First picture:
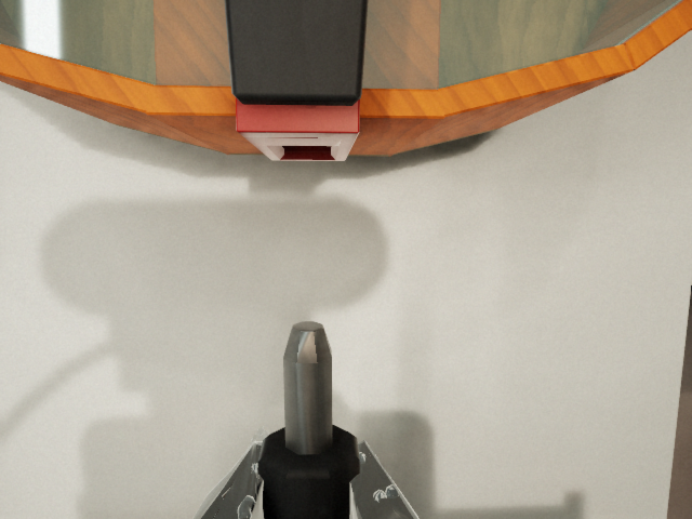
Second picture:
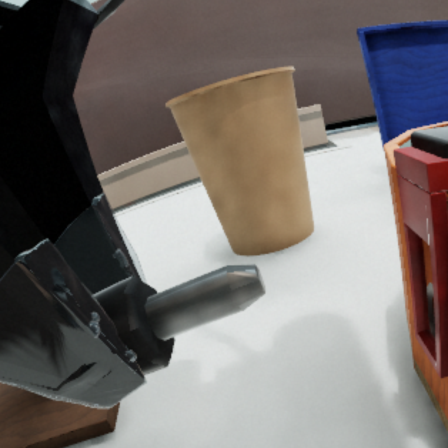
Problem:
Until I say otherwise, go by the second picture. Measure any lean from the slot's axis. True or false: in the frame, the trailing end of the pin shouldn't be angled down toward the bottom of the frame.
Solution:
True
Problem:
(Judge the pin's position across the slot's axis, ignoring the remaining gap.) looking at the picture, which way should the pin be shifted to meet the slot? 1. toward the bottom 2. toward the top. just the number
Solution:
1
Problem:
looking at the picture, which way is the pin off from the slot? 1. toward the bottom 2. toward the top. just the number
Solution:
2
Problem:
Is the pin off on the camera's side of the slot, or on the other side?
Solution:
the camera's side
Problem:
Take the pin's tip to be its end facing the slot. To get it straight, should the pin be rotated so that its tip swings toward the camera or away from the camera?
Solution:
Away from the camera
